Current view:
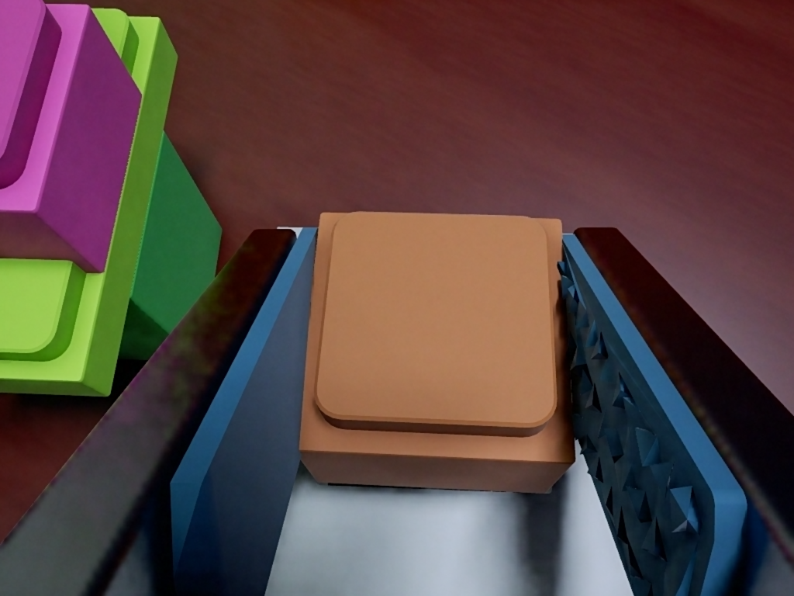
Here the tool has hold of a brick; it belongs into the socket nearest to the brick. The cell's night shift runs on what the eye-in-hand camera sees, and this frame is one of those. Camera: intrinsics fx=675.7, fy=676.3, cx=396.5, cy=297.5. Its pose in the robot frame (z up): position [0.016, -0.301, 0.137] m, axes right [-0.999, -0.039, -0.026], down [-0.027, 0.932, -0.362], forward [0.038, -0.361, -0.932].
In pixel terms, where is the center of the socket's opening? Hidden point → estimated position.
(435, 374)
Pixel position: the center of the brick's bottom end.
(433, 377)
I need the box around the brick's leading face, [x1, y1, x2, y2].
[315, 277, 547, 493]
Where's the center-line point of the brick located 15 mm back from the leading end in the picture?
(435, 338)
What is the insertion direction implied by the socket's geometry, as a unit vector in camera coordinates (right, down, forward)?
[0.03, 0.36, 0.93]
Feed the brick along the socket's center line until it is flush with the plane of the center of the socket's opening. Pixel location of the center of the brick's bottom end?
(432, 388)
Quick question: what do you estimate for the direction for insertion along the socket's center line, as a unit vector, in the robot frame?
[0.00, 0.00, -1.00]
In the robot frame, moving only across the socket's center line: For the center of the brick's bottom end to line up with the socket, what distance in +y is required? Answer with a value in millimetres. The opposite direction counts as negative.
-2.2
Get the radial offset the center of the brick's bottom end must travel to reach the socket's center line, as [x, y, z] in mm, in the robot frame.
[-0.3, -2.2, 0.0]
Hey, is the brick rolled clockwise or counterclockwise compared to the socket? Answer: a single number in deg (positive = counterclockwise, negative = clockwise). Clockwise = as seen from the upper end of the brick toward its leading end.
-1
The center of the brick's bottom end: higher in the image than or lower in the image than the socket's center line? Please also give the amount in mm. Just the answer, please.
2.2 mm lower
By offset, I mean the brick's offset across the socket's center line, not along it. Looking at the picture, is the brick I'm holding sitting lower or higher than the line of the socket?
lower
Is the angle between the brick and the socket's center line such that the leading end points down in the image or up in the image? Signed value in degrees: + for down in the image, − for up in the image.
4
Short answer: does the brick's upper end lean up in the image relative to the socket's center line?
yes
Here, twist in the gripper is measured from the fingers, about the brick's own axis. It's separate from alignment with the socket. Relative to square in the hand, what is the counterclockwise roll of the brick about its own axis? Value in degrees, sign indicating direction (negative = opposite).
-2
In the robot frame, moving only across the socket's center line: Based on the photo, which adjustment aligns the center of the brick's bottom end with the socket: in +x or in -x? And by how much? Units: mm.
0.3 mm -x
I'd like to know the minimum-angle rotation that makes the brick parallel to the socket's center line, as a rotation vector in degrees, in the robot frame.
[-4, -1, 0]
